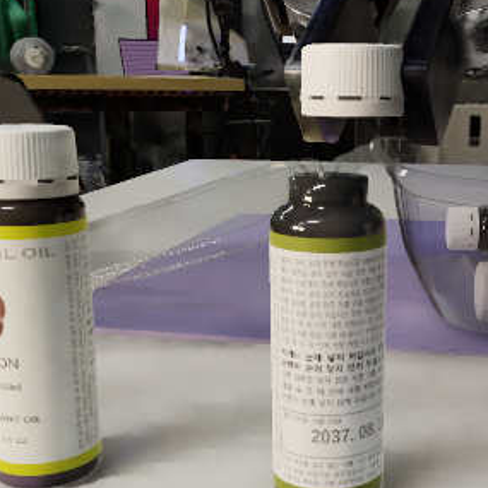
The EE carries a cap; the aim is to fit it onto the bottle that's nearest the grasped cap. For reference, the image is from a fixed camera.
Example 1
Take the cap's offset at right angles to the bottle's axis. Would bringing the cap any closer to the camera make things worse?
No

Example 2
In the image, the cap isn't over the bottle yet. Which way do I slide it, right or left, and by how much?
Left, 4.9 mm

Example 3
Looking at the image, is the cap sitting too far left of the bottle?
No
